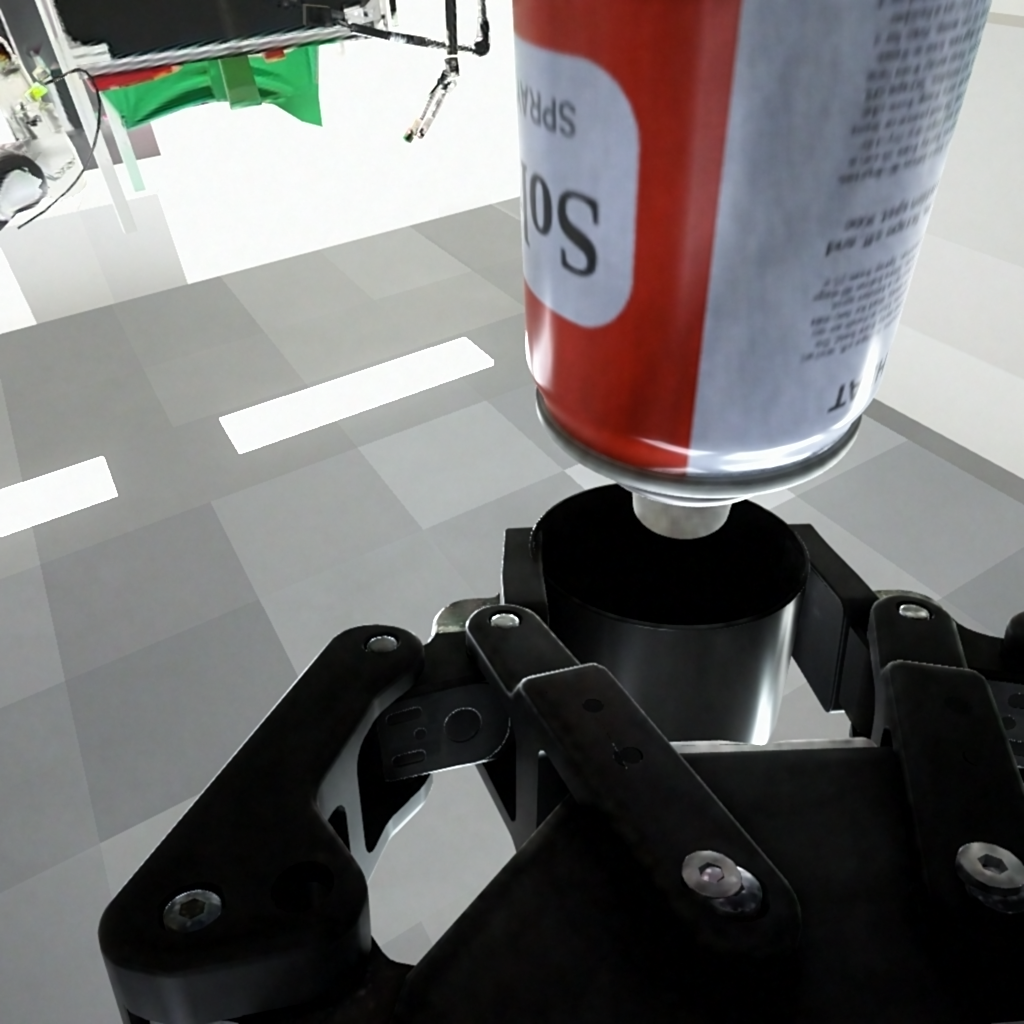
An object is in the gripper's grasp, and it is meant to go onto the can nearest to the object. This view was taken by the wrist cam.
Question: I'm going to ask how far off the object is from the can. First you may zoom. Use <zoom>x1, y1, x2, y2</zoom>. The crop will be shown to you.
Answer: <zoom>400, 330, 820, 750</zoom>
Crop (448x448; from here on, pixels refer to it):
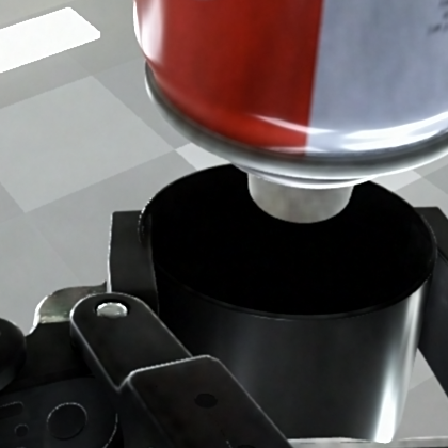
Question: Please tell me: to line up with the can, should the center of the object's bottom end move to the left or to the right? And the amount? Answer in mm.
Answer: right, 1.9 mm
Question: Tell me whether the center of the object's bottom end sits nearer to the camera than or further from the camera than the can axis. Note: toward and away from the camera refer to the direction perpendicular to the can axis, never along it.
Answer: further
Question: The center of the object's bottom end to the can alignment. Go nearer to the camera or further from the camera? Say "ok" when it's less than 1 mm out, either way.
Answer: nearer
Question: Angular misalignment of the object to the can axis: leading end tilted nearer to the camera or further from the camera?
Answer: further
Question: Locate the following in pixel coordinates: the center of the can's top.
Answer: (299, 191)
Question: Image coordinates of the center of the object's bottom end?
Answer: (283, 227)
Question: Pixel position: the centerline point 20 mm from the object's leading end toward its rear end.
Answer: (275, 315)
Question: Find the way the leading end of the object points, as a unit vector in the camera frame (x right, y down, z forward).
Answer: [-0.02, -0.87, -0.50]
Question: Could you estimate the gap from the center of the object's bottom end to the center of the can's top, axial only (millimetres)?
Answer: 12.0 mm
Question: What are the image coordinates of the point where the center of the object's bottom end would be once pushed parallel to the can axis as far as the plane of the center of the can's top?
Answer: (289, 176)
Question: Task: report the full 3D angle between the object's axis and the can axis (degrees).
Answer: 11.0°
